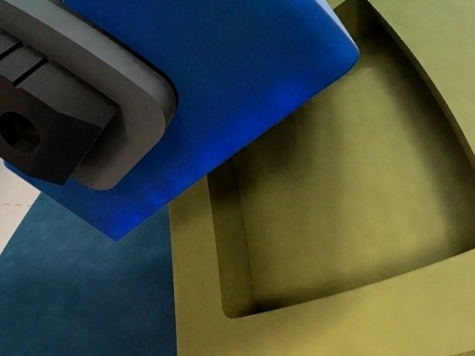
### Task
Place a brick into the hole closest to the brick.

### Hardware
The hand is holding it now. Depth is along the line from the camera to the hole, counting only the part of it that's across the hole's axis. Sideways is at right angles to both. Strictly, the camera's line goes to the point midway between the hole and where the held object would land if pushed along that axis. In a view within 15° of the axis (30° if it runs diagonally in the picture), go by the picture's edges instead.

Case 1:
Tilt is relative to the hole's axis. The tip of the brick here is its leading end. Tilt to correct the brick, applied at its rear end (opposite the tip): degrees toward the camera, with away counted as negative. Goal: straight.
24°
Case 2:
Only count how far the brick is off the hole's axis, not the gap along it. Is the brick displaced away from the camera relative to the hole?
Yes
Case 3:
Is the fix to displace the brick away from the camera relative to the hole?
No
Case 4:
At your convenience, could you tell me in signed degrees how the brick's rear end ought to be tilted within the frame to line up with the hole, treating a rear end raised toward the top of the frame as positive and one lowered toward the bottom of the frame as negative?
-11°
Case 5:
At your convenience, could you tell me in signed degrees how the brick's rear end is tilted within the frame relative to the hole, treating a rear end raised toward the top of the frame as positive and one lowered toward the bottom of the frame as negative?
+11°
